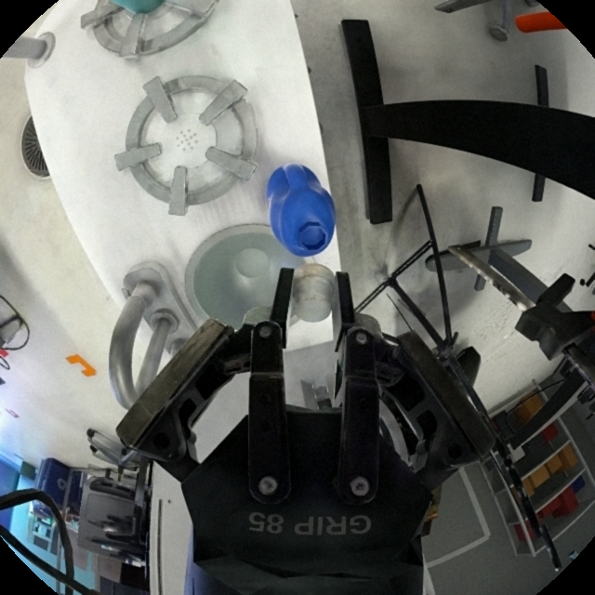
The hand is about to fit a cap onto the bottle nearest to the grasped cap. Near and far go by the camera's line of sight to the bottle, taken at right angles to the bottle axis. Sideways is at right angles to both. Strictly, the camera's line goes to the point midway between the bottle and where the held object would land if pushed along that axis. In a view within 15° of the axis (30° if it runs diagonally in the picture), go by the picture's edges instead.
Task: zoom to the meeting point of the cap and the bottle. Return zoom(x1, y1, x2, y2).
zoom(250, 190, 400, 340)
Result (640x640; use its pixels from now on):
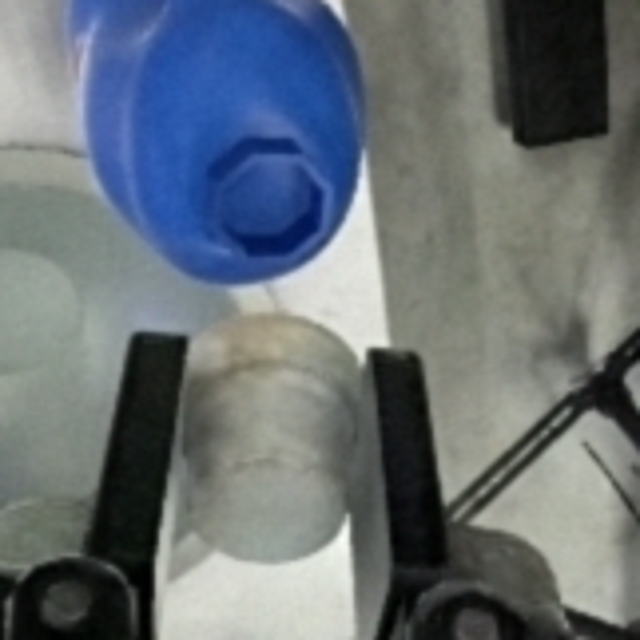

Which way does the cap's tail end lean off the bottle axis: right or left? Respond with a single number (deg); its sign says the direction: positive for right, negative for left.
-14

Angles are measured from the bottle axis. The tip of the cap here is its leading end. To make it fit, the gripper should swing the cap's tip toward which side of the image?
Left

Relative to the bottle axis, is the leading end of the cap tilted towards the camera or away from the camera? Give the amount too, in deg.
Towards, 3°

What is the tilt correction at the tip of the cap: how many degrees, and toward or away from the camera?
3° away from the camera

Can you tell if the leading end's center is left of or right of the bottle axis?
Left

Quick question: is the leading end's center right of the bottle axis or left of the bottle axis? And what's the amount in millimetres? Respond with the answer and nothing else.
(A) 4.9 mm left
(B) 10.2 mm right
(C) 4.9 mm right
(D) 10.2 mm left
D

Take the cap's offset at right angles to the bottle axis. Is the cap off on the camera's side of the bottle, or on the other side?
the other side

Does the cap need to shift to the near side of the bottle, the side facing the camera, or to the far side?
near
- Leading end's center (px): (270, 384)
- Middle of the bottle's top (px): (273, 210)
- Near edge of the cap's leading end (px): (236, 313)
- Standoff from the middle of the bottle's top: 32.9 mm
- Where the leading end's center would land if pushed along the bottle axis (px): (228, 273)
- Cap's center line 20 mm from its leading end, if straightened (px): (303, 473)
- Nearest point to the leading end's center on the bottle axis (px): (324, 312)
